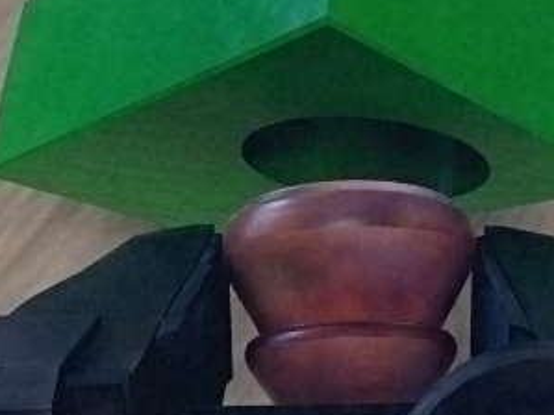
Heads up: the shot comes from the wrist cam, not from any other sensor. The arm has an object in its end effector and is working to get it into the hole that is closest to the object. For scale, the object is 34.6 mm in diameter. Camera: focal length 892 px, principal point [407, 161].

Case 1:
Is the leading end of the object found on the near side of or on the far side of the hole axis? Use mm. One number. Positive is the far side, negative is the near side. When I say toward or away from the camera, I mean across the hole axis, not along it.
-7.4
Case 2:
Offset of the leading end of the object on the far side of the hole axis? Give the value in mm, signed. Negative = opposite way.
-7.4
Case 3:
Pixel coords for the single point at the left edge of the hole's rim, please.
[241, 153]
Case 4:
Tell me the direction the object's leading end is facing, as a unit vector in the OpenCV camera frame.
[-0.04, -0.94, 0.33]
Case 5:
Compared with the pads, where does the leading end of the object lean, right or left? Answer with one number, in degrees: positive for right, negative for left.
-1
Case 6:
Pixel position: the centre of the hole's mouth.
[365, 165]
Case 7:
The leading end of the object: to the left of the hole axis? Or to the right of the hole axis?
left
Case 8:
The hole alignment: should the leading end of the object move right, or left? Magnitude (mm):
right, 1.8 mm
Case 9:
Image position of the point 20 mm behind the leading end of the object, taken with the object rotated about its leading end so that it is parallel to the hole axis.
[334, 358]
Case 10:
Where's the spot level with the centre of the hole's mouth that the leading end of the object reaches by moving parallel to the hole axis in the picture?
[355, 147]
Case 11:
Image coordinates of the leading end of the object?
[349, 212]
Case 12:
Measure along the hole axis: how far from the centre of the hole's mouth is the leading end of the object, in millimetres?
9.7 mm
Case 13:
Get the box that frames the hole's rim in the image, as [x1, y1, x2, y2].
[241, 116, 490, 203]
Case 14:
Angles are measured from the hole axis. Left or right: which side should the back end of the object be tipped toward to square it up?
Left
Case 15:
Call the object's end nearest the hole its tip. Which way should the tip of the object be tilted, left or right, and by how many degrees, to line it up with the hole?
Right, 7 degrees
